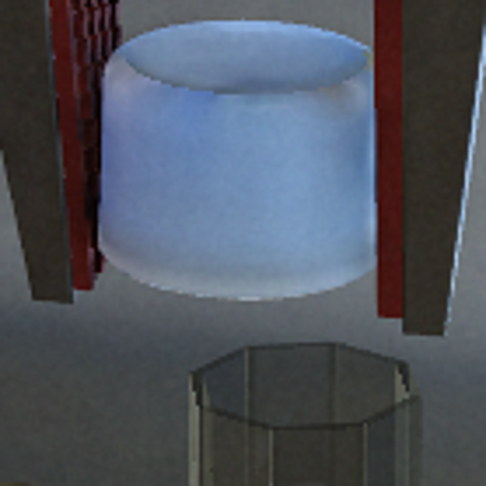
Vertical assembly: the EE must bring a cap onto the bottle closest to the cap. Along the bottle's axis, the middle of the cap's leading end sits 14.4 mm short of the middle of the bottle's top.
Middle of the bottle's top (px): (304, 384)
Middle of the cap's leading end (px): (242, 250)
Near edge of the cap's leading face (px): (240, 304)
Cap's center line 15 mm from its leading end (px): (245, 122)
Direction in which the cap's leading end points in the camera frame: [-0.02, 0.95, 0.30]
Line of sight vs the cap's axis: 69°
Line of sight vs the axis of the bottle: 67°
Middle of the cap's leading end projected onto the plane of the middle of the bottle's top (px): (241, 371)

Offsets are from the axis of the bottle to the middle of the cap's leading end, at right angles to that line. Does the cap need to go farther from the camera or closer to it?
Closer to the camera, by 3.6 mm.

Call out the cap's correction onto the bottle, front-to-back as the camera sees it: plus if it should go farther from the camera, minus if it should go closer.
-3.6 mm

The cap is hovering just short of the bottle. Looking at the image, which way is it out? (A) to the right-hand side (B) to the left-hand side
B

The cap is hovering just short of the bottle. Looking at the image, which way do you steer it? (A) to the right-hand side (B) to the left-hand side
A

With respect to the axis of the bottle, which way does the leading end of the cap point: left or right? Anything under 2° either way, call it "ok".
ok
